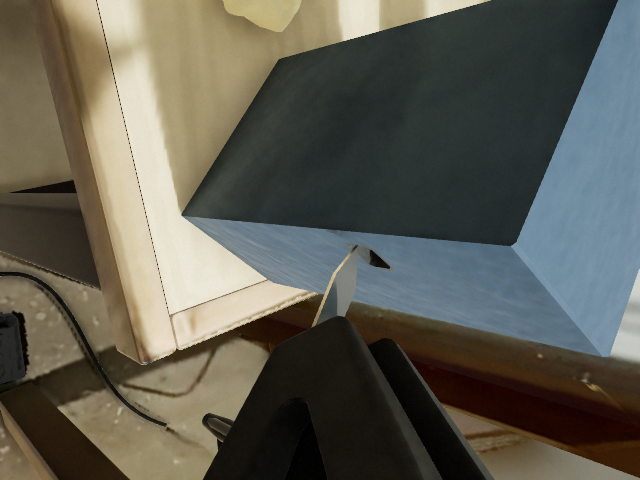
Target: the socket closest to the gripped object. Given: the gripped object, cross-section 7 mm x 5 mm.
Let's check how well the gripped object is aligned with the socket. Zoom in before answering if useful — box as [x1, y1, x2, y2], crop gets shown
[260, 170, 420, 330]
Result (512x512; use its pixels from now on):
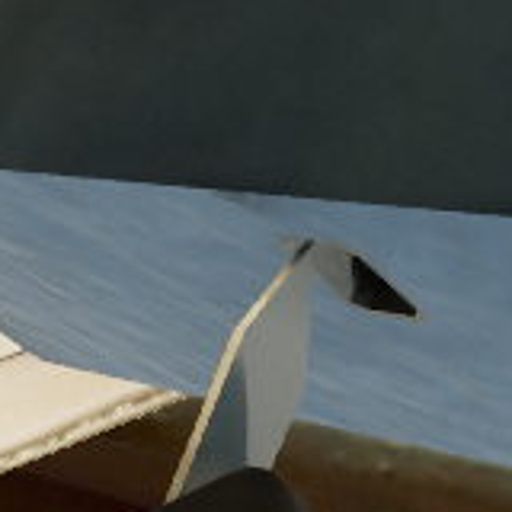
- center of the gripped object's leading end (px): (310, 242)
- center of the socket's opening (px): (353, 279)
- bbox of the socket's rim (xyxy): [281, 240, 426, 318]
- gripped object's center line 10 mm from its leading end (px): (254, 386)
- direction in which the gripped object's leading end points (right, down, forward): [0.35, -0.80, 0.49]
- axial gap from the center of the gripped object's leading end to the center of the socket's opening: 0.09 cm
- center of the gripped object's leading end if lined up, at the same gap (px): (347, 292)
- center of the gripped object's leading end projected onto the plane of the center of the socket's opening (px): (317, 228)
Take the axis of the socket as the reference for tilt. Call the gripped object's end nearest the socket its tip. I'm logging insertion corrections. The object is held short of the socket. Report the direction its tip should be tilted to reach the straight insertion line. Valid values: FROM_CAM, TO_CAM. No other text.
TO_CAM
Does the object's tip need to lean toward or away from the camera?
It needs to lean toward the camera.
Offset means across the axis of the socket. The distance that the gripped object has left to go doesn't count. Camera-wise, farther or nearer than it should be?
Nearer
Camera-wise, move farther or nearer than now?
Farther
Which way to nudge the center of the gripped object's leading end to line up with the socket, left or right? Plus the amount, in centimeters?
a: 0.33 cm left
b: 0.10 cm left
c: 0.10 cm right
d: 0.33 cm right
d
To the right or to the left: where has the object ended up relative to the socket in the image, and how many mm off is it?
To the left, 3.3 mm
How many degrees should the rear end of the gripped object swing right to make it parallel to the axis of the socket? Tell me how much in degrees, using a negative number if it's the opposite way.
-5
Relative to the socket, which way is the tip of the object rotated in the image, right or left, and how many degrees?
Left, 5 degrees
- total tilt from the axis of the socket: 13 deg
